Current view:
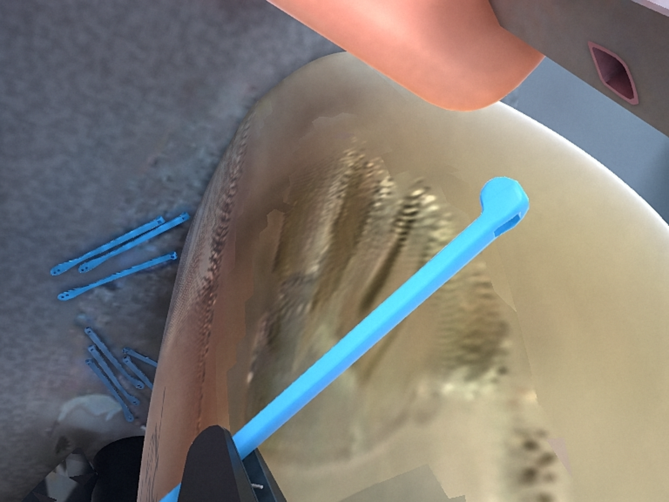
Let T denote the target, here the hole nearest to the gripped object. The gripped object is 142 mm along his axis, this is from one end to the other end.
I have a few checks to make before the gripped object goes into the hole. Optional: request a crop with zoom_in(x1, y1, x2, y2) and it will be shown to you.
zoom_in(269, 0, 669, 400)
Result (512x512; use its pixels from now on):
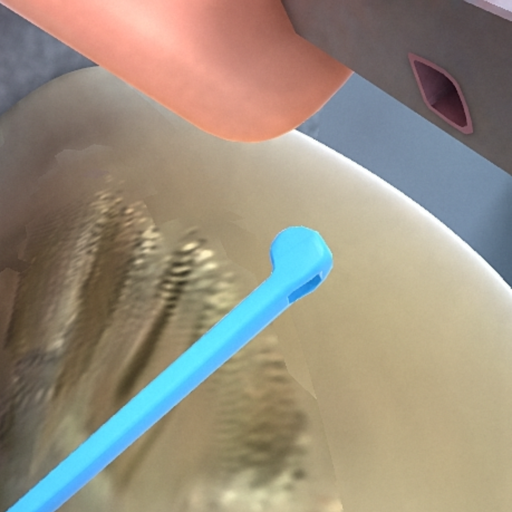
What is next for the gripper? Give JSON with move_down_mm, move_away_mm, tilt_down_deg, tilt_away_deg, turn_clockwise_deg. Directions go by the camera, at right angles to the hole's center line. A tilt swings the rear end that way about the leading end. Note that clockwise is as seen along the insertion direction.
{"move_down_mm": -6.5, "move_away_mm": 9.6, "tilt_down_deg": -3, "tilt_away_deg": 7, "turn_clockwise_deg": 0}
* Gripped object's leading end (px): (321, 243)
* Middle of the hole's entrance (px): (441, 94)
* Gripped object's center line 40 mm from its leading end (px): (76, 440)
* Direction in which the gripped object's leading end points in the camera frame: [0.77, -0.63, -0.08]
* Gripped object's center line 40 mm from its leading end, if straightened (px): (72, 421)
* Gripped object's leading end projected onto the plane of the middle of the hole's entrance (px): (497, 118)
